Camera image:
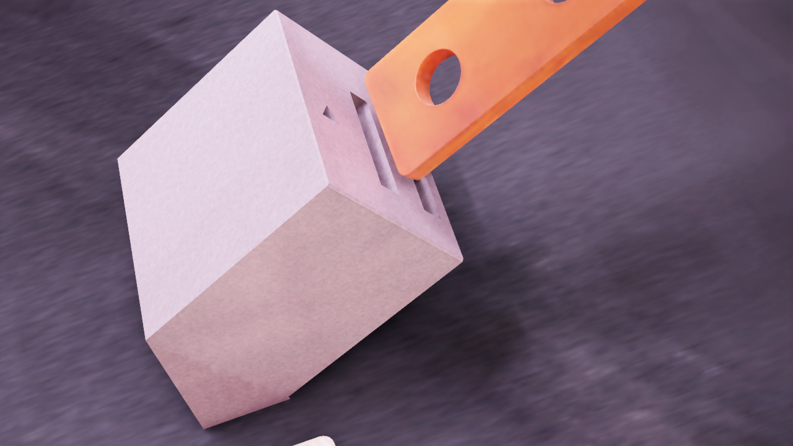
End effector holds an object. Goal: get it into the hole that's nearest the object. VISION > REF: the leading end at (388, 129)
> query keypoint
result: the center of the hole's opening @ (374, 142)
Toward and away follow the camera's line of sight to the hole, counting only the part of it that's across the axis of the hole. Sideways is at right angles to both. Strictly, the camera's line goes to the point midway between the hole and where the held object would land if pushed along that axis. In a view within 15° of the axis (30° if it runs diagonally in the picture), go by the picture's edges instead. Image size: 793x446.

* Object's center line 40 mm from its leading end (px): (518, 21)
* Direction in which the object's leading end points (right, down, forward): [-0.69, 0.54, 0.48]

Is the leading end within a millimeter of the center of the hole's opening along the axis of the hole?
No
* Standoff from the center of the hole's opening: 4 mm
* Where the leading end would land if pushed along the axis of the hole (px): (374, 141)
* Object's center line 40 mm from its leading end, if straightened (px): (521, 16)

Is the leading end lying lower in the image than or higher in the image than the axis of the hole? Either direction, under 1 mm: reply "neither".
neither

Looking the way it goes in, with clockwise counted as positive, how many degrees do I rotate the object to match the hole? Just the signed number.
+10

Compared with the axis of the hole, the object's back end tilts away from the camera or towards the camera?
Towards

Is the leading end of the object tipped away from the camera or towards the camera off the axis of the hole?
Away
